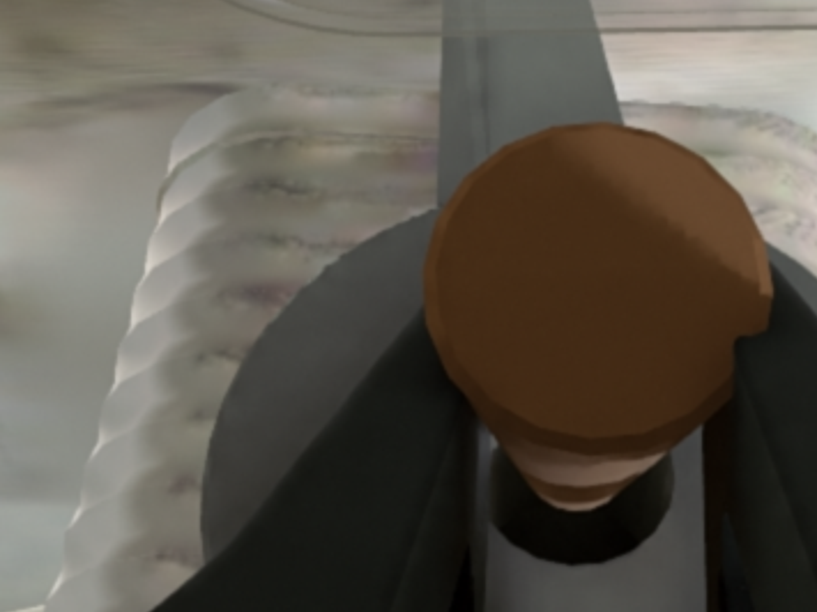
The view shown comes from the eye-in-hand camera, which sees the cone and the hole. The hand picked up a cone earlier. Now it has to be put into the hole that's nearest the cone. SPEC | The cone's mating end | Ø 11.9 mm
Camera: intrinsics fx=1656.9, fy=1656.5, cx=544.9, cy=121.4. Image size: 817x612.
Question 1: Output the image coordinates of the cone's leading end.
(575, 459)

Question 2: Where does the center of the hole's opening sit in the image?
(574, 472)

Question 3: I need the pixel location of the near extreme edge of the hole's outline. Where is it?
(566, 565)

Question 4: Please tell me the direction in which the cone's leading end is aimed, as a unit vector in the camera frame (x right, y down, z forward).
[-0.01, 0.41, 0.91]

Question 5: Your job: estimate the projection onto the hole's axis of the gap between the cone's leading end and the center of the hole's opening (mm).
0.7

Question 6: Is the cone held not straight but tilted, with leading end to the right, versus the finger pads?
no

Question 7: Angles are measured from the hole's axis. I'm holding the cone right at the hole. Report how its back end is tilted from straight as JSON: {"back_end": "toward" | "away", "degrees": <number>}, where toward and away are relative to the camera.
{"back_end": "toward", "degrees": 17}

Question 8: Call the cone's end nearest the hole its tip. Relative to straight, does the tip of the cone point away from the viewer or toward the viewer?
away

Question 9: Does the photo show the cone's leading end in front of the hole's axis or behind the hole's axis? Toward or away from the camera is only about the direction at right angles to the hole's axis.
behind

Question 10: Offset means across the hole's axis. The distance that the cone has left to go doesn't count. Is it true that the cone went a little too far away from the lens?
Yes

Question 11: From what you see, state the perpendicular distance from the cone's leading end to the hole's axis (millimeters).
0.6
